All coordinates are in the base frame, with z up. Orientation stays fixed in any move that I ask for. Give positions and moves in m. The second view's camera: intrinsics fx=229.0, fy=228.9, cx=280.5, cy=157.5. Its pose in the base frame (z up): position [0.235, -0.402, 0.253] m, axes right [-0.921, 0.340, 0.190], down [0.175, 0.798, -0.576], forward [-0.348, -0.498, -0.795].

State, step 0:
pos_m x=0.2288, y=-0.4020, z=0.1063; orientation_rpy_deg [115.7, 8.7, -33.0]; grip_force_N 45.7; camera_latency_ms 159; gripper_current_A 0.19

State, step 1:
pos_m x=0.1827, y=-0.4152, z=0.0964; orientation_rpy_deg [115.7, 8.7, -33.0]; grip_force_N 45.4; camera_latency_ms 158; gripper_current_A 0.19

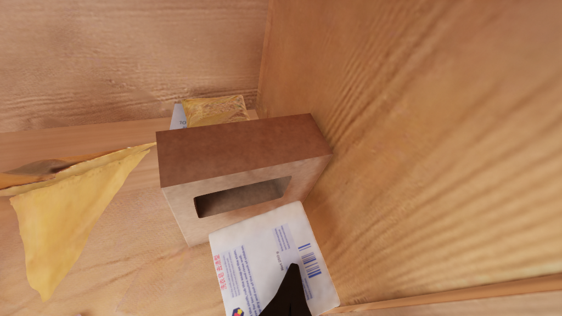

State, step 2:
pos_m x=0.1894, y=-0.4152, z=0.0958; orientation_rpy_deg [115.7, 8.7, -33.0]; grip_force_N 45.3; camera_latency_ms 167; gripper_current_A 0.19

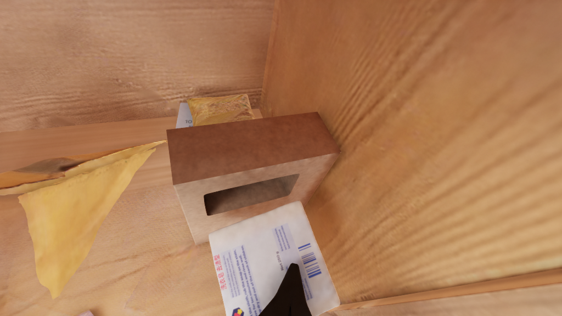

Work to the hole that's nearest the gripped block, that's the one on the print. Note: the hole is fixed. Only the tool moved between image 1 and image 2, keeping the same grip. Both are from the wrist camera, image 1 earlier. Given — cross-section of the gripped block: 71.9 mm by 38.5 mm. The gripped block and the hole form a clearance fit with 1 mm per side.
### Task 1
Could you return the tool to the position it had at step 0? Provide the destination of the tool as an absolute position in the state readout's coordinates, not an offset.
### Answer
x=0.2288, y=-0.4020, z=0.1063
